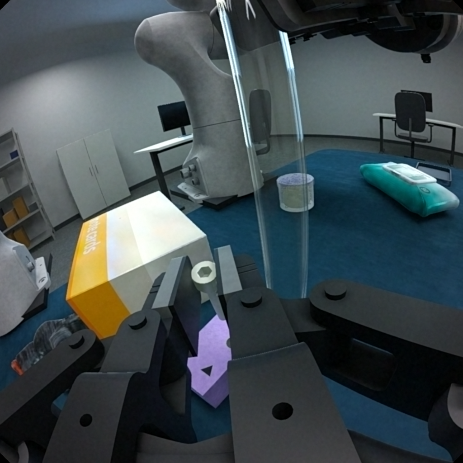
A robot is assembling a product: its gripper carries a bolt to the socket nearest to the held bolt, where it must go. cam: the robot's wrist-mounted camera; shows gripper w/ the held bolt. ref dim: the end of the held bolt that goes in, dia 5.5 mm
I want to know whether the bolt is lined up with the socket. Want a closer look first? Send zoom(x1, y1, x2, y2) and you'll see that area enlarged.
zoom(160, 270, 270, 380)
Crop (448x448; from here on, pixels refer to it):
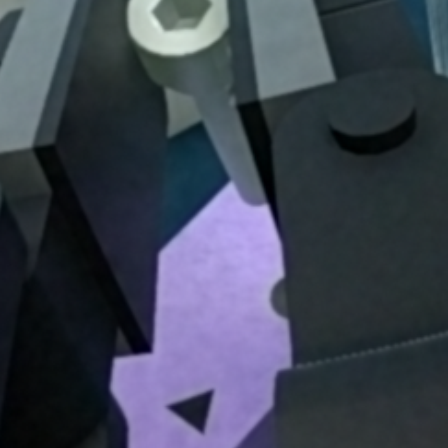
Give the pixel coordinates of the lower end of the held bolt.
[259, 189]
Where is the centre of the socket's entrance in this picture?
[298, 295]
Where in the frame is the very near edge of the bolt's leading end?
[265, 206]
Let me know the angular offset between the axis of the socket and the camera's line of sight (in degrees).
32 deg
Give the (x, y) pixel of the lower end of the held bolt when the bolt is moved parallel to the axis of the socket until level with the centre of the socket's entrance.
[301, 305]
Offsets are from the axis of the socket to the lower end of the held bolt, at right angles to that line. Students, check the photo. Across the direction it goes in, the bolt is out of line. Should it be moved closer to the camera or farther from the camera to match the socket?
Farther
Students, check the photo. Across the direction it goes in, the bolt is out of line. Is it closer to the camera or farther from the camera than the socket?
Closer
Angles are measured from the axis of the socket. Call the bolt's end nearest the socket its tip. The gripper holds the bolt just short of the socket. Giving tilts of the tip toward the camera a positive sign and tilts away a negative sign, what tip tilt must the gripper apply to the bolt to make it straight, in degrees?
+12°
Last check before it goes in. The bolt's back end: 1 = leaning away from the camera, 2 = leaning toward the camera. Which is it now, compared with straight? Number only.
2
